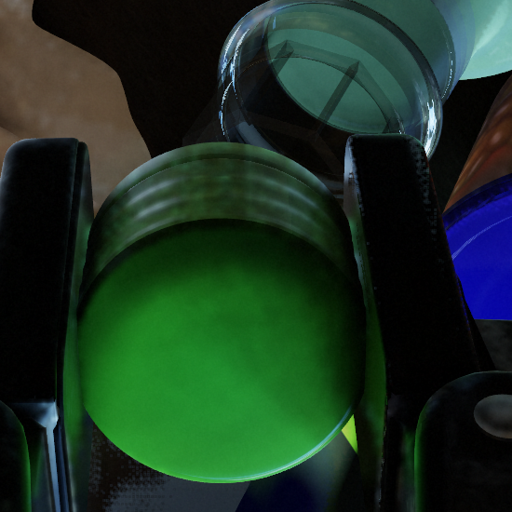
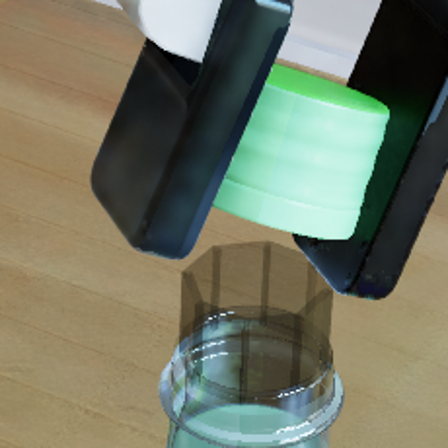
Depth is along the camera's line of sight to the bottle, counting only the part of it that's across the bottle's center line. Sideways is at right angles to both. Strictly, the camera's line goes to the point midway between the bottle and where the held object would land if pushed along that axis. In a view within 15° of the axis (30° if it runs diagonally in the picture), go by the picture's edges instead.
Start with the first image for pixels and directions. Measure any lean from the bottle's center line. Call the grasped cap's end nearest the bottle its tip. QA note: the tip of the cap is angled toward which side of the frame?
Left
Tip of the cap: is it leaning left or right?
Left.
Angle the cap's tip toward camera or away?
toward
